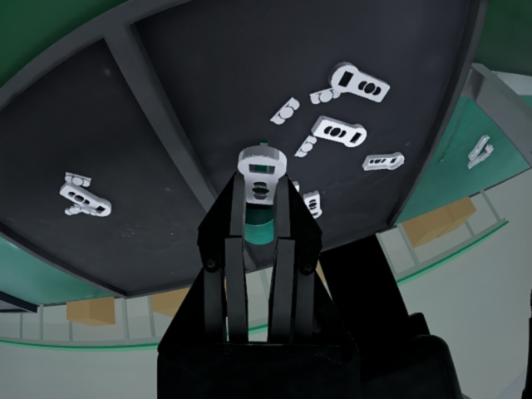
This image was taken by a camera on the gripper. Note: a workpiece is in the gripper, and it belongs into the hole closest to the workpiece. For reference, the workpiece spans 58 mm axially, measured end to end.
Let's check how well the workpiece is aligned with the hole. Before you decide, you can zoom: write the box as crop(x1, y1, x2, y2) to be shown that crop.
crop(170, 90, 310, 230)
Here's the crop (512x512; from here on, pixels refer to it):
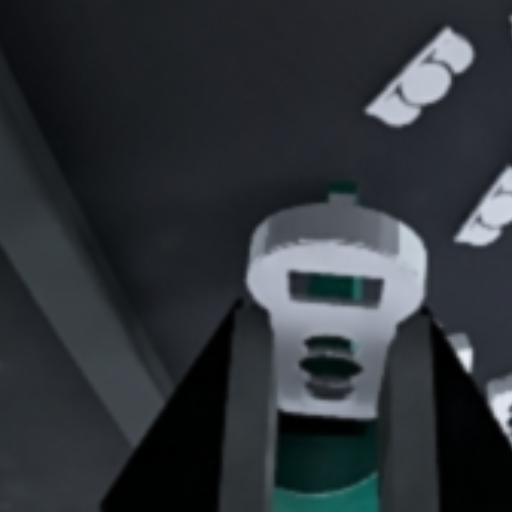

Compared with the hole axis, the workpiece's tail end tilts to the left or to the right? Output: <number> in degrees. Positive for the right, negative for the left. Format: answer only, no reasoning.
+4

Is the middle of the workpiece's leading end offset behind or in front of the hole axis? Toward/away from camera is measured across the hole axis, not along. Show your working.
Leading end at (329, 396), hole at (316, 415)
Gap along the axis ≈ 4.0 mm
Pushed straight in, it lands at (330, 408)
Its miss has a component of 5.6 px away from the viewer
Scale that way ≈ 4.52 px/mm
Offset = 5.6 / 4.52 = 1.2 mm
=> behind

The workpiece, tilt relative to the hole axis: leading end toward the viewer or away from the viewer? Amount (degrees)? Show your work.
If it were straight, the workpiece would be seen about 33° from end-on
It's seen about 23° from end-on
Its tail end leans 33 - 23 = 10° toward the viewer, so its leading end points away from the viewer
=> 10° away

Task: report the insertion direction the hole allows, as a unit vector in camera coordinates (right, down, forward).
[0.05, 0.54, 0.84]

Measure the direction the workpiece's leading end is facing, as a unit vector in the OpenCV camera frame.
[-0.04, 0.39, 0.92]

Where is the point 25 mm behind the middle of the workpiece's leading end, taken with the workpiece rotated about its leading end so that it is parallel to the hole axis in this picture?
(319, 312)

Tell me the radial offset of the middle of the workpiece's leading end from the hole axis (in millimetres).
3.1
